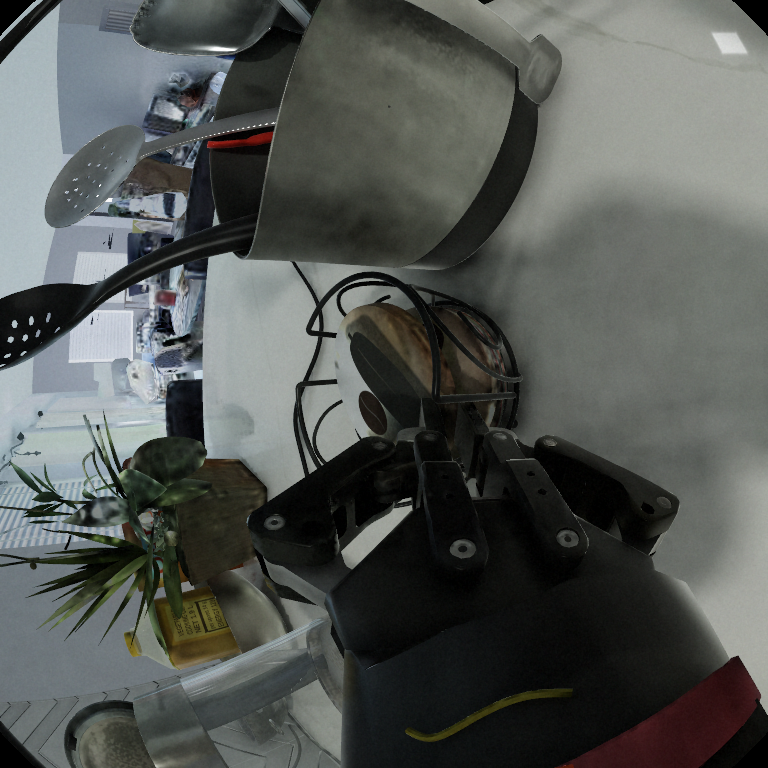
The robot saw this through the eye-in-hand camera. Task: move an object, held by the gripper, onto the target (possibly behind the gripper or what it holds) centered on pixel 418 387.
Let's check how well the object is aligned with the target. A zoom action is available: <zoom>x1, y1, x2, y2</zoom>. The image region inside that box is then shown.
<zoom>290, 280, 550, 540</zoom>
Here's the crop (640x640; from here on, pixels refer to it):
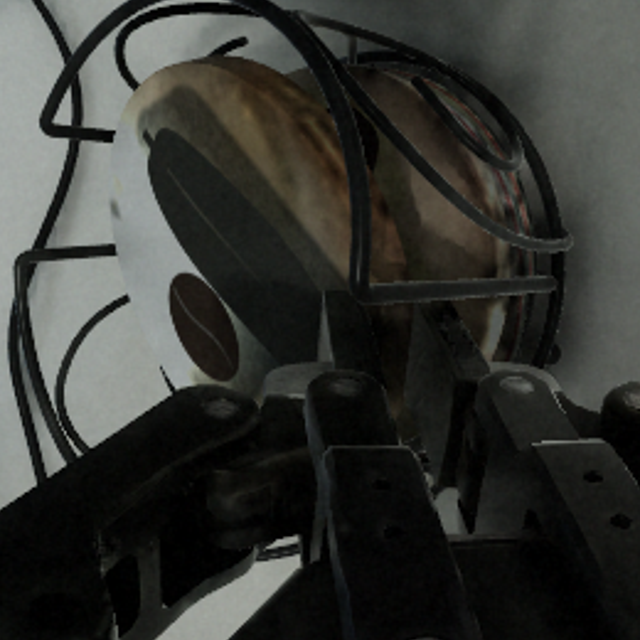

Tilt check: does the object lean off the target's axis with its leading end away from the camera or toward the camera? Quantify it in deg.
toward, 10°

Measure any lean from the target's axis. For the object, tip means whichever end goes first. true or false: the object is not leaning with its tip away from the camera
true

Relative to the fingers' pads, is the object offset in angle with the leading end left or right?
right

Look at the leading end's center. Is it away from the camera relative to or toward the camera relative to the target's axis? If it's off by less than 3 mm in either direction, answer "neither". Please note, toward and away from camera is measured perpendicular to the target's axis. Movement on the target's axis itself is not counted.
neither

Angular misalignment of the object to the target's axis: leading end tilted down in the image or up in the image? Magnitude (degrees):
up, 15°

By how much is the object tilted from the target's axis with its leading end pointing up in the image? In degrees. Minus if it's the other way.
15

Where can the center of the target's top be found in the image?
(316, 263)

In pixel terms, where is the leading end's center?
(255, 266)

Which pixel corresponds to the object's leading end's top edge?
(194, 60)

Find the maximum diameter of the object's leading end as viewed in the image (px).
427 px

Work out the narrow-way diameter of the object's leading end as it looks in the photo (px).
247 px

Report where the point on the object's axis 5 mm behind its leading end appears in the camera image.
(238, 273)

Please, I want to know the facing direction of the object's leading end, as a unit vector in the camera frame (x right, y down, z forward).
[0.78, -0.31, 0.54]

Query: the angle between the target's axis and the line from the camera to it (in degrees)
41°

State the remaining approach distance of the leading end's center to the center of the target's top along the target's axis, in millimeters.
20.8 mm

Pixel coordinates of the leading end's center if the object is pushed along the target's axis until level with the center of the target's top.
(314, 262)
